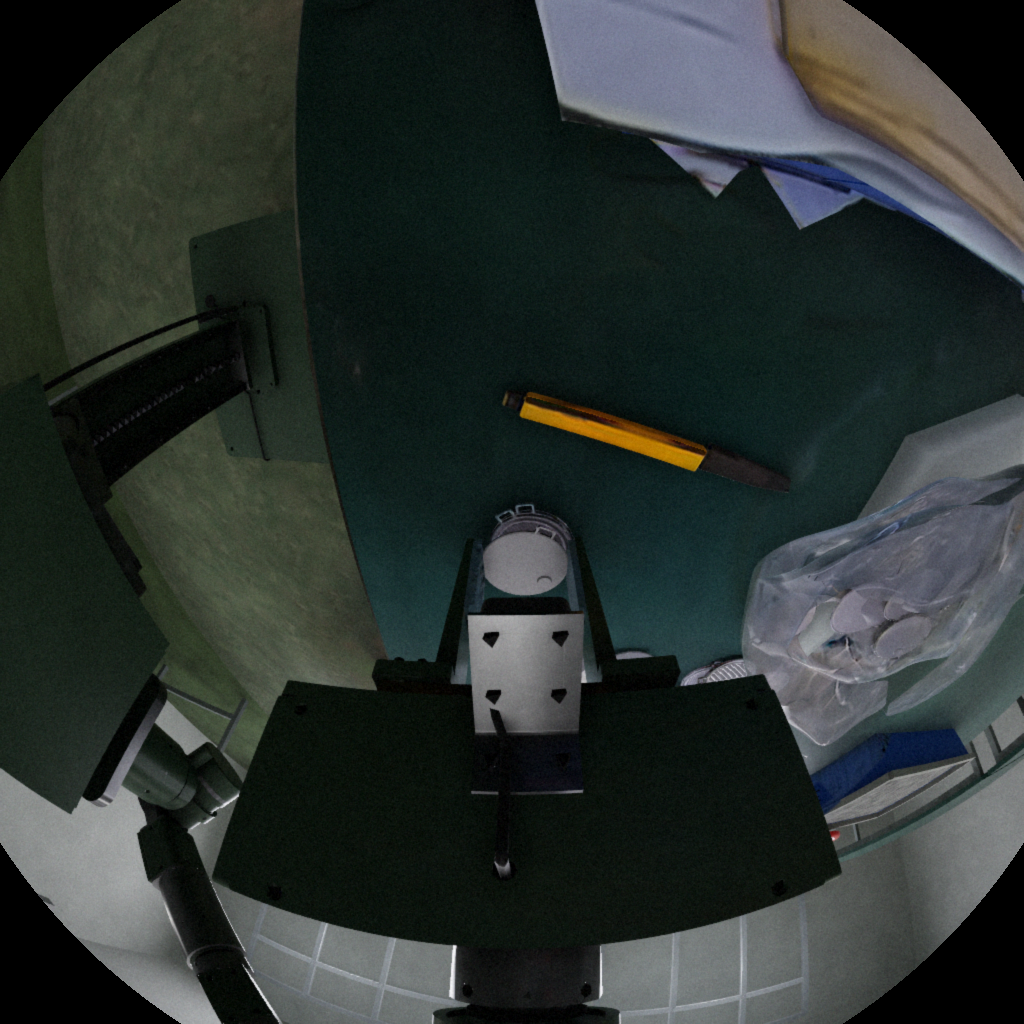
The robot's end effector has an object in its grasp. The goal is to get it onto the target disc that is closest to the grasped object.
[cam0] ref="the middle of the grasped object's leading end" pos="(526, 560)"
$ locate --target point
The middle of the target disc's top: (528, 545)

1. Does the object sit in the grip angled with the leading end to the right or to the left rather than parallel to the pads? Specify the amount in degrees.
Hard to tell from this view: probably between 33° left and 7° right. I'd look again from closer, or from another side.

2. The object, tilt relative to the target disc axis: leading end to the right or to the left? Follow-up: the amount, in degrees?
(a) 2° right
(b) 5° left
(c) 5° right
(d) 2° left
b

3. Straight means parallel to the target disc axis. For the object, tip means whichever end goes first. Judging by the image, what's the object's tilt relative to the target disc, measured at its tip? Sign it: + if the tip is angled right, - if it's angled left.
-5°
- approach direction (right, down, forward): [0.12, -0.57, 0.81]
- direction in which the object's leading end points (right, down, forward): [0.04, -0.59, 0.80]
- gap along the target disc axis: 11.4 mm
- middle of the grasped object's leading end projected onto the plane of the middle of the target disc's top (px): (528, 545)
